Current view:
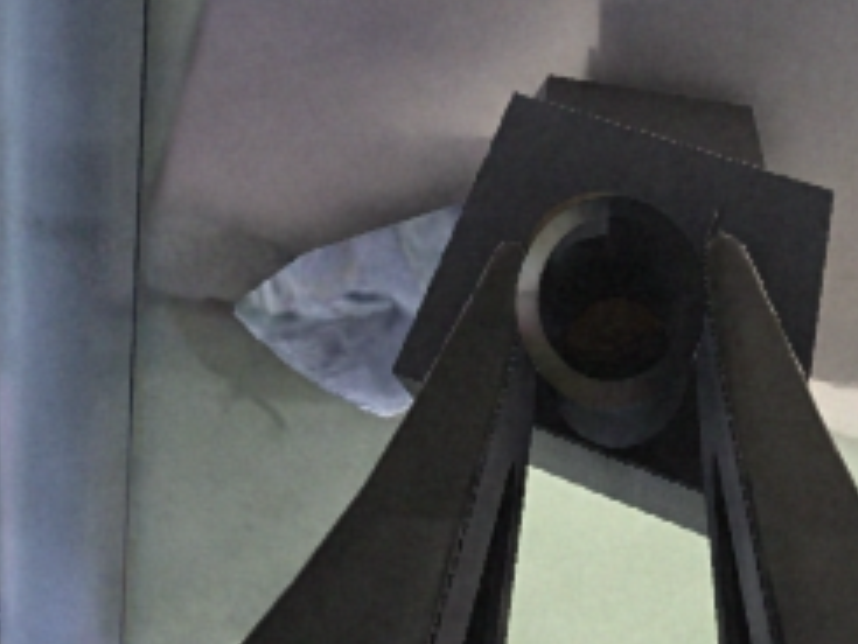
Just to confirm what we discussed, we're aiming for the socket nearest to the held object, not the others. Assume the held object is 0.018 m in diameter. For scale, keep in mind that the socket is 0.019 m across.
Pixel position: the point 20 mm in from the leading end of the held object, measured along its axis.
[614, 327]
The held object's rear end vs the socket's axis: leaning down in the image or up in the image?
Down
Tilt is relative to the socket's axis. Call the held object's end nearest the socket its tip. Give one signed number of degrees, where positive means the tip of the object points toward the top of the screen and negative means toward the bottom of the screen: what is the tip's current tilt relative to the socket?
3
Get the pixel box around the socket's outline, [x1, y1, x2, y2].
[528, 201, 665, 350]
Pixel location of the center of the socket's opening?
[597, 271]
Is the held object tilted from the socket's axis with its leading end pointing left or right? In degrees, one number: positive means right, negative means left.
2
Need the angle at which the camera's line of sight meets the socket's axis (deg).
17
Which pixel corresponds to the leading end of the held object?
[617, 360]
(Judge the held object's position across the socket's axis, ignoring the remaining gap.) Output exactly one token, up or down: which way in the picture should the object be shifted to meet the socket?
up
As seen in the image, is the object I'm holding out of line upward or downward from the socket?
downward
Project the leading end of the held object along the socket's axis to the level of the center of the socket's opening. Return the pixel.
[617, 363]
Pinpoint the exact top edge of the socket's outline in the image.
[598, 201]
